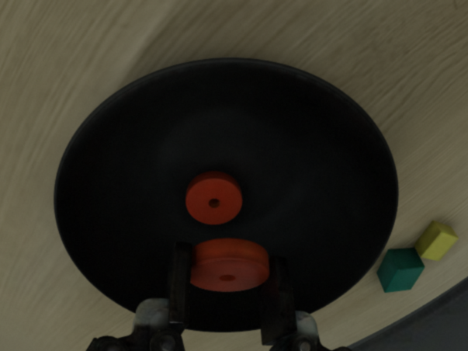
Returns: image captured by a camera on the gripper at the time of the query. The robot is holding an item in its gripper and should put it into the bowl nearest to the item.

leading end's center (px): (227, 257)
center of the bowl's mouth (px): (228, 246)
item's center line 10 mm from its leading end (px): (227, 277)
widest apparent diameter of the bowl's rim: 339 px
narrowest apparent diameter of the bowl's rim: 266 px
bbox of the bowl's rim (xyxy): [56, 65, 395, 331]
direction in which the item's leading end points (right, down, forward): [0.02, -0.84, 0.54]
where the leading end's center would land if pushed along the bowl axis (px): (226, 244)
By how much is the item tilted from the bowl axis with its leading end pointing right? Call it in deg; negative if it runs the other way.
1
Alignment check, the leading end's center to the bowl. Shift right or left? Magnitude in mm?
1 mm right
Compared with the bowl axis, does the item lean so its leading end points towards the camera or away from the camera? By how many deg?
16 degrees towards
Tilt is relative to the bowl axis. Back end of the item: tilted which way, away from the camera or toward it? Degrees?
Away from the camera, 16°
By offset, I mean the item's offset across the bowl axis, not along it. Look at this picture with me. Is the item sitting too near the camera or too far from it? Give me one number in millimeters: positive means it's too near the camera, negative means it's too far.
+1 mm
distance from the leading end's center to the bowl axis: 2 mm
